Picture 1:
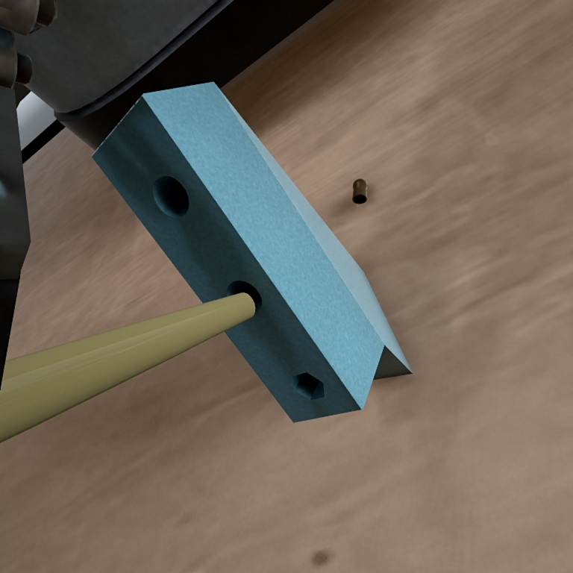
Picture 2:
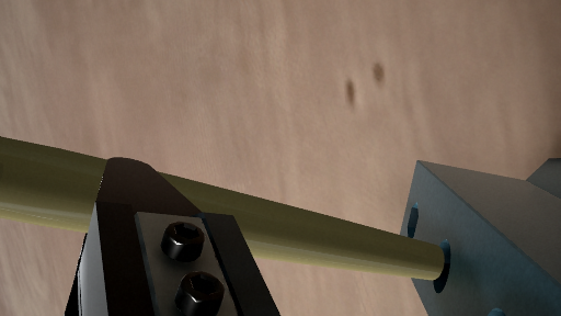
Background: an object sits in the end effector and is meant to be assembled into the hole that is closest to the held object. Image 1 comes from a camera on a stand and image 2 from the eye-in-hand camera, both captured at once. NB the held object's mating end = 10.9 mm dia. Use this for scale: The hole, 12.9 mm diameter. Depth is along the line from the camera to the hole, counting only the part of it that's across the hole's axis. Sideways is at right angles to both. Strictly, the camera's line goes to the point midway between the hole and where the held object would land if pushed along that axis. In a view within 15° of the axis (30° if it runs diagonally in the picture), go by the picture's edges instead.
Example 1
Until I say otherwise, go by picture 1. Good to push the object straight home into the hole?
Not yet. Tilt the object's back end 20° right, pivoting on its leading end. Move the object 1.9 mm left. Then slide it straight in.
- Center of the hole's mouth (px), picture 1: [244, 298]
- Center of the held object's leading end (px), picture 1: [245, 305]
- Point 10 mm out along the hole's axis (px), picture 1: [228, 315]
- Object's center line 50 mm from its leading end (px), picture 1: [90, 366]
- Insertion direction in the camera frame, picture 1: [0.39, -0.49, 0.78]
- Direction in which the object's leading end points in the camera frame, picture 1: [0.62, -0.24, 0.75]
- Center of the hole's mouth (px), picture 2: [441, 266]
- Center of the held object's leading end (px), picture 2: [433, 262]
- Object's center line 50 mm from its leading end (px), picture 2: [237, 223]
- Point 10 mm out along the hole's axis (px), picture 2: [400, 258]
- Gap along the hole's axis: 1.6 mm
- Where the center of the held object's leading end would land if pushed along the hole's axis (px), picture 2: [439, 263]
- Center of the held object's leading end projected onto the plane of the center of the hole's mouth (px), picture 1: [247, 302]

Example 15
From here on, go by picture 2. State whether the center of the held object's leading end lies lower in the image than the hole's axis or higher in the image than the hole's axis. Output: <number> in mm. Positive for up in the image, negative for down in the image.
0.5
